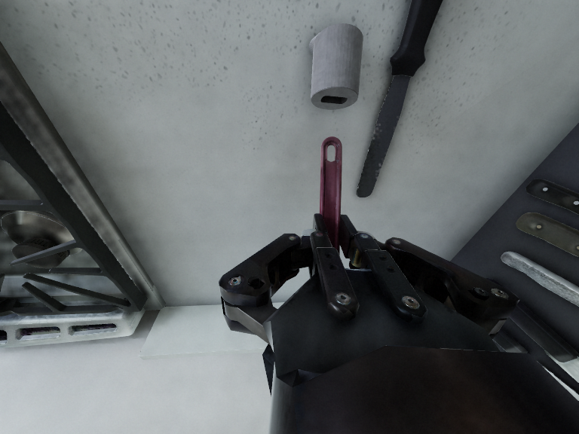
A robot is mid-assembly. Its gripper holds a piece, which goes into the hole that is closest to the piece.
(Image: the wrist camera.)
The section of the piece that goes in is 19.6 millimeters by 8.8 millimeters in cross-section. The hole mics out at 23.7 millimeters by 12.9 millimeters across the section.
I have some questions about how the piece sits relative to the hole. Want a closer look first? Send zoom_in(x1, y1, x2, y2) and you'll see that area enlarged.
zoom_in(250, 70, 410, 230)
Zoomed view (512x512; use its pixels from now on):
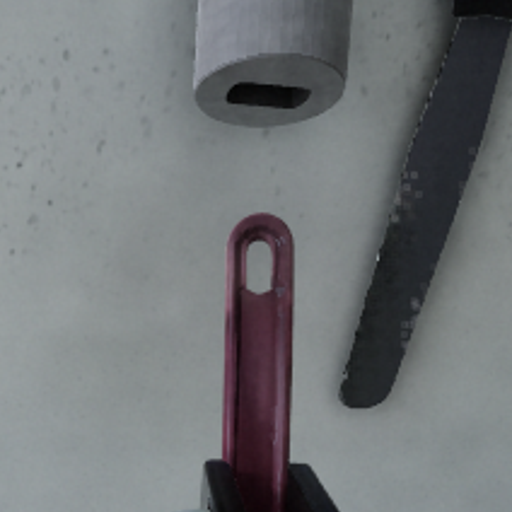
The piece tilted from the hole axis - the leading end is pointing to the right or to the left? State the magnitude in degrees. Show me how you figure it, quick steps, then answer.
Leading end at (259, 216)
50 mm back along its center line: (258, 379)
If it were straight, that would be at (248, 387)
The difference has a component of 9.3 px to the right
At about 3.46 px/mm, that's 9.3 / 3.46 = 2.7 mm
Its rear end leans asin(2.7 / 50) = 3° that way, so its leading end points to the left
So: Left, 3°
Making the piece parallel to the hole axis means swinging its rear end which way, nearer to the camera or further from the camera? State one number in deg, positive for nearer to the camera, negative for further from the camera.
-16
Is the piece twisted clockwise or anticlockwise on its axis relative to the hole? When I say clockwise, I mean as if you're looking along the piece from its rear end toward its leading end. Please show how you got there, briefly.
Across its leading end, its midline runs from (242, 217) to (277, 216)
Matched to the hole, that would run from (243, 215) to (276, 218)
So it's rolled about 13° anticlockwise
So: Anticlockwise
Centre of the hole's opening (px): (267, 96)
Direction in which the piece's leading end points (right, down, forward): [0.04, -0.99, 0.15]
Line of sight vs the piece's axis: 58°
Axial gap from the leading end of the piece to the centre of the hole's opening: 33.3 mm
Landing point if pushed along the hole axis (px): (267, 95)
